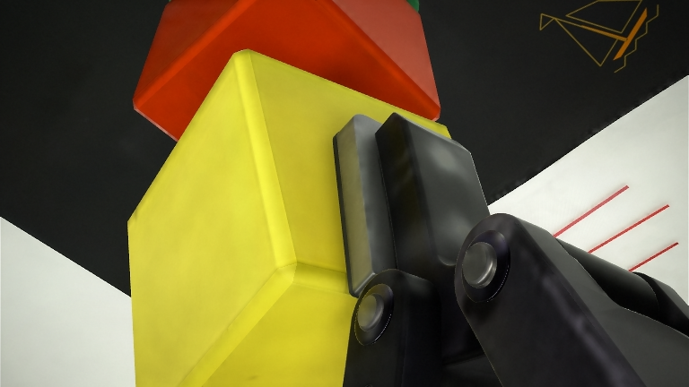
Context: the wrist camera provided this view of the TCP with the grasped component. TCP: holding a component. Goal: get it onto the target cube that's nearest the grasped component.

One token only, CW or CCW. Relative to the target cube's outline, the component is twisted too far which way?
CCW
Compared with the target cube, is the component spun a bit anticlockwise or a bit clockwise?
anticlockwise
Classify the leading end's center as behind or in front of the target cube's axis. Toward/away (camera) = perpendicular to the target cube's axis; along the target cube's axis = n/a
behind
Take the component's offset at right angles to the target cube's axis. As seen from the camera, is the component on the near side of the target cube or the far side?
far
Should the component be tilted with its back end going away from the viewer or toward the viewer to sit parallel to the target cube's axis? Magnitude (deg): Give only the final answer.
toward, 8 deg
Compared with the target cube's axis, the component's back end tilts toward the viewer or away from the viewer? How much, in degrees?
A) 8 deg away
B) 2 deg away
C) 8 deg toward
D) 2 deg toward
A
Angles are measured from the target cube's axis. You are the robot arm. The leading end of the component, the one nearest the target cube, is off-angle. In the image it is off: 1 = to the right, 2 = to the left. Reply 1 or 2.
2
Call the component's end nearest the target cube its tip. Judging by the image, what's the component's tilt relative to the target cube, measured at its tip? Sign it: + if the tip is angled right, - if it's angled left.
-12°
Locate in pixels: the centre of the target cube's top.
(288,113)
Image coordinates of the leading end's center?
(286,171)
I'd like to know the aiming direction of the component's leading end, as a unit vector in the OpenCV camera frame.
[-0.22, -0.73, 0.65]
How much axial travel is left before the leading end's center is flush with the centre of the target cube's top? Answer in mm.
18 mm
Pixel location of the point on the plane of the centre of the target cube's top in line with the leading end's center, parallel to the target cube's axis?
(289,122)
